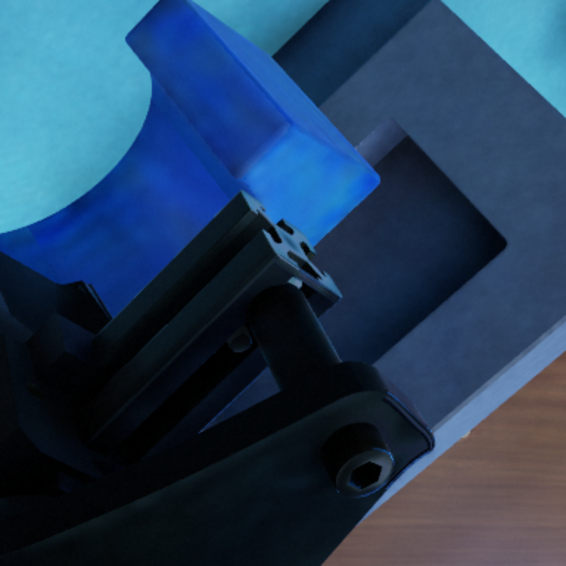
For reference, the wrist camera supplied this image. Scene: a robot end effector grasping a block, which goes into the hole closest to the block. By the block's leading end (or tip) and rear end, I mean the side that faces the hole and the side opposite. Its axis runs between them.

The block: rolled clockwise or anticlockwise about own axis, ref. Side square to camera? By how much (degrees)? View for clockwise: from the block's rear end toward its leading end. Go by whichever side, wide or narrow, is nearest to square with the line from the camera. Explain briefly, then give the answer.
Across its leading end, its midline runs from [59, 374] to [325, 114]
Square to the camera, that would run from [118, 433] to [254, 71]
So it's rolled about 29° clockwise
So: Clockwise, 29°

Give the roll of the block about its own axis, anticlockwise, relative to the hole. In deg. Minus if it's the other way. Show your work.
Across its leading end, its midline runs from [59, 374] to [325, 114]
Matched to the hole, that would run from [57, 372] to [326, 116]
So it's rolled about 1° anticlockwise
So: 1

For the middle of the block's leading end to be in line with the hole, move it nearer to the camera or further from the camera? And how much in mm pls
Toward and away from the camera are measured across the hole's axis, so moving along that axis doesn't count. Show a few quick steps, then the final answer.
Leading end at [187, 249], hole at [315, 295]
Gap along the axis ≈ 33.8 mm
Pushed straight in, it lands at [279, 283]
Its miss has a component of 37.4 px further from the camera
Scale that way ≈ 5.21 px/mm
Offset = 37.4 / 5.21 = 7.2 mm
So: Nearer, 7.2 mm

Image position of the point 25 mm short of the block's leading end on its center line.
[95, 213]

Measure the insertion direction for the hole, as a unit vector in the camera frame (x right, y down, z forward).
[0.52, 0.29, 0.80]

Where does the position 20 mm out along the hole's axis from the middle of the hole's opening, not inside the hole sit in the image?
[266, 277]

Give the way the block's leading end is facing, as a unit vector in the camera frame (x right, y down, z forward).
[0.53, 0.30, 0.79]

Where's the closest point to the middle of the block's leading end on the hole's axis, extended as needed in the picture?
[226, 262]
